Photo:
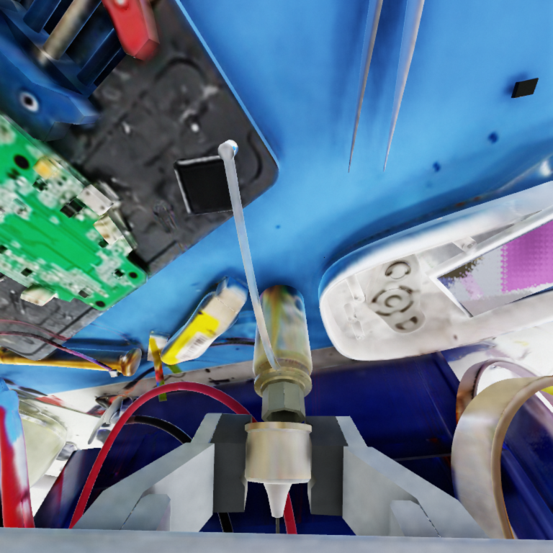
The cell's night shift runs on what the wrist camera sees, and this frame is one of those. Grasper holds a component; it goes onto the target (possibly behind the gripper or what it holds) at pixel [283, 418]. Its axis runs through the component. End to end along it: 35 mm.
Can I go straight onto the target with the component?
Not yet. Swing the component's back end 17 deg to the near side, pivoting on its leading end. Move the component 1.7 mm right and 2.0 mm to the far side. Then slide it straight on.
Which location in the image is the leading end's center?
(278, 426)
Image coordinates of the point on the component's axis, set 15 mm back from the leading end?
(277, 493)
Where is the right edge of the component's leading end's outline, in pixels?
(311, 426)
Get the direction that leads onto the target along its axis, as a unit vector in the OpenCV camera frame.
[0.00, -0.59, 0.81]
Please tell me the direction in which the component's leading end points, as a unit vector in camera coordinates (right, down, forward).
[0.02, -0.79, 0.61]
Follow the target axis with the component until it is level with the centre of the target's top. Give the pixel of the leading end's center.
(278, 415)
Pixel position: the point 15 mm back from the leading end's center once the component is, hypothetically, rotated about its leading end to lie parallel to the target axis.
(278, 492)
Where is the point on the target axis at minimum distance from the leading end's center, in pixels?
(283, 429)
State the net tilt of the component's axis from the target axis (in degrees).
17
